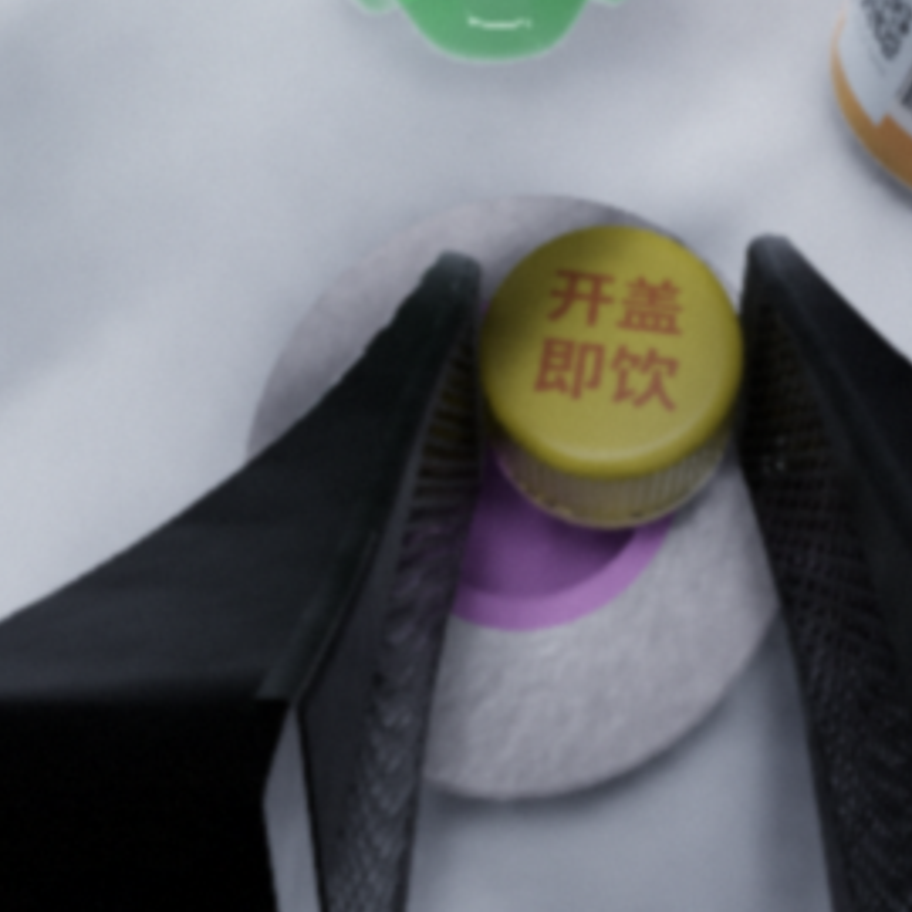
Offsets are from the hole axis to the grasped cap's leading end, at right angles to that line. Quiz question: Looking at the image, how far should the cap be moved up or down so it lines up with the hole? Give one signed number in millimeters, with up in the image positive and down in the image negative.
-5.1 mm
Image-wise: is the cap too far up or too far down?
Too far up
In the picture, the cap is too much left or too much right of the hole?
Too much right
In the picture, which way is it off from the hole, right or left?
right
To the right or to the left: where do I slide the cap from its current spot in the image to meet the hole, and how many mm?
To the left, 9.7 mm
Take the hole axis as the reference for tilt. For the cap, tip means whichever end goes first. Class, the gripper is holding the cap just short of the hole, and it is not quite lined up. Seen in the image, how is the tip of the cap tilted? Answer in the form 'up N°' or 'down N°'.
down 7°
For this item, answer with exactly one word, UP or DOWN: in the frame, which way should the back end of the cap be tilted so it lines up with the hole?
DOWN
